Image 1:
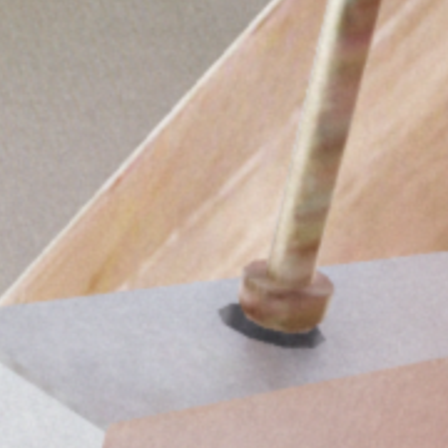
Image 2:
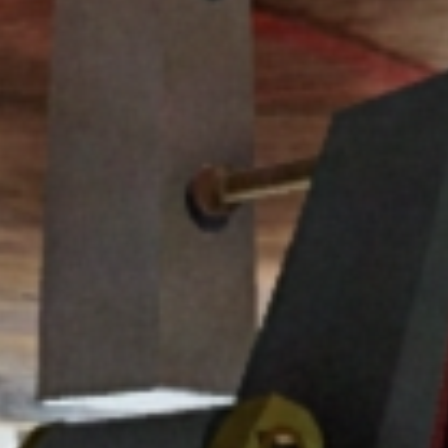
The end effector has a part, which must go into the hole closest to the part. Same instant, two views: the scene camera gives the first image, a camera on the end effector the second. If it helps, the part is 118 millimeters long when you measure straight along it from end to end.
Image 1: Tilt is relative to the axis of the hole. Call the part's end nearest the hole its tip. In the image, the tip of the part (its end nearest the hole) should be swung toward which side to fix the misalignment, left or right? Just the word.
left

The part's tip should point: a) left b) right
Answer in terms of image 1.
a

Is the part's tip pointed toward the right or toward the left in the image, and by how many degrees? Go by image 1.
Toward the right, 2°

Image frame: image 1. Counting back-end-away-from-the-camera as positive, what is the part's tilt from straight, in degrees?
-4 degrees

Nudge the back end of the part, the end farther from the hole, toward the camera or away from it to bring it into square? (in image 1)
Away from it

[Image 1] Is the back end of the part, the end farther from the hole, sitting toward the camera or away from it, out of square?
Toward the camera

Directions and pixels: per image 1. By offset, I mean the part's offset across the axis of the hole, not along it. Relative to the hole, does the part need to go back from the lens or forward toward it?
Forward toward the lens, 1.8 mm.

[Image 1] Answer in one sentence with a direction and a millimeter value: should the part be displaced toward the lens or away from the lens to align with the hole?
It should be displaced 1.8 mm toward the lens.

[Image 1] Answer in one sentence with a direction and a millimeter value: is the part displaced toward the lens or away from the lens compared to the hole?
It is displaced 1.8 mm away from the lens.
